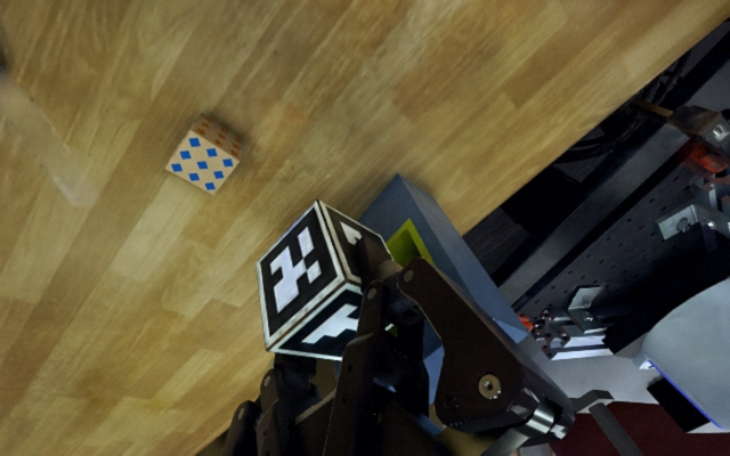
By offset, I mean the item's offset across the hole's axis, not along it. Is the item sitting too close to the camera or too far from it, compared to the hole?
Too far
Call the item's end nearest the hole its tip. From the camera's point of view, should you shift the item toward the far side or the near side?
The near side
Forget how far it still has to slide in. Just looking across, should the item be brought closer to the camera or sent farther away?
closer
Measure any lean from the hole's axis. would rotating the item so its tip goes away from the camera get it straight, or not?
no
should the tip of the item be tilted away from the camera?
no
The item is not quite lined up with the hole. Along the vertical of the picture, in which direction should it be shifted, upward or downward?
Upward
